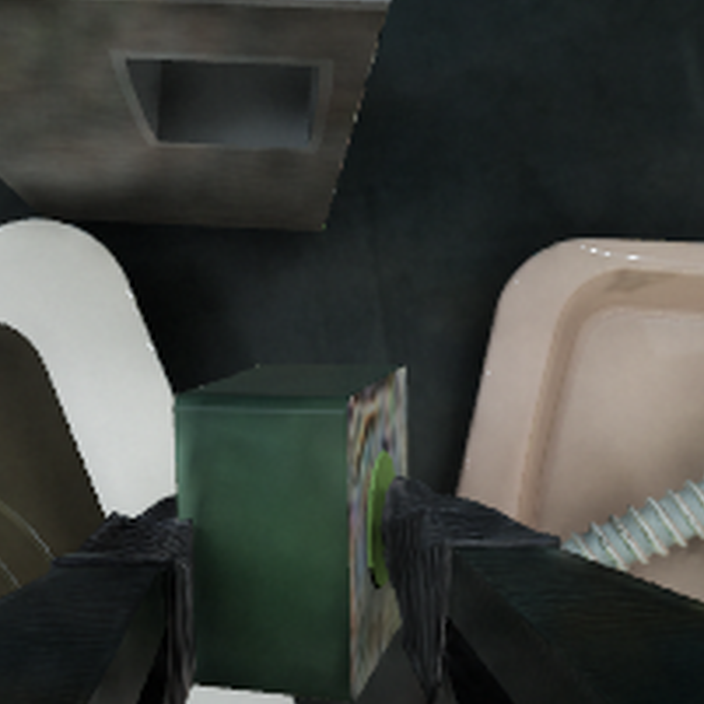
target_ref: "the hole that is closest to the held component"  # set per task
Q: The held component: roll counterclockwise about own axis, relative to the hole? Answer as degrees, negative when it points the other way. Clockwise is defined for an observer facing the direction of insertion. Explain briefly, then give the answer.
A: Across its leading end, its midline runs from (223, 377) to (380, 378)
Matched to the hole, that would run from (219, 380) to (381, 376)
So it's rolled about 17° counterclockwise
Answer: 17
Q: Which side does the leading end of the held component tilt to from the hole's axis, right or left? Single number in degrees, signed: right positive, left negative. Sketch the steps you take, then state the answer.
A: Leading end at (300, 378)
30 mm back along its center line: (304, 595)
If it were straight, that would be at (288, 603)
The difference has a component of 17.7 px right
At about 7.41 px/mm, that's 17.7 / 7.41 = 2.4 mm
Its rear end leans asin(2.4 / 30) = 5° that way, so its leading end points left
Answer: -5
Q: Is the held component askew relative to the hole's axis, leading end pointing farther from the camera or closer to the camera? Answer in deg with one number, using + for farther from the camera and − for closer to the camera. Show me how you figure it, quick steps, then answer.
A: If it were straight, the held component would be seen about 88° from end-on
It's seen about 97° from end-on
Its rear end leans 97 - 88 = 9° farther from the camera, so its leading end points closer to the camera
Answer: -9
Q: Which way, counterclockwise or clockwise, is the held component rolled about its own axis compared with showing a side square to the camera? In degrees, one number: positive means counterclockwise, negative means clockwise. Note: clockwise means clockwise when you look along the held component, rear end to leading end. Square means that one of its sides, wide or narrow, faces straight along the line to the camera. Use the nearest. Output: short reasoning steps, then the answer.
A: Across its leading end, its midline runs from (223, 377) to (380, 378)
Square to the camera, that would run from (219, 380) to (381, 376)
So it's rolled about 16° counterclockwise
Answer: 16
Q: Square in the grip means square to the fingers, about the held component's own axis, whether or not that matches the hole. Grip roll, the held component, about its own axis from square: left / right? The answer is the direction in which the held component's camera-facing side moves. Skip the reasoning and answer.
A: Left
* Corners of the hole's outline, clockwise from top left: (121, 57), (322, 66), (309, 148), (154, 141)
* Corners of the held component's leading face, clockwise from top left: (172, 395), (265, 363), (406, 364), (347, 397)
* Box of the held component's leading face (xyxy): [172, 363, 406, 397]
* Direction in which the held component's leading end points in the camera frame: [-0.03, -0.99, -0.15]
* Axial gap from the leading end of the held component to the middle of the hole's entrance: 35.4 mm
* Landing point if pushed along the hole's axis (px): (314, 112)
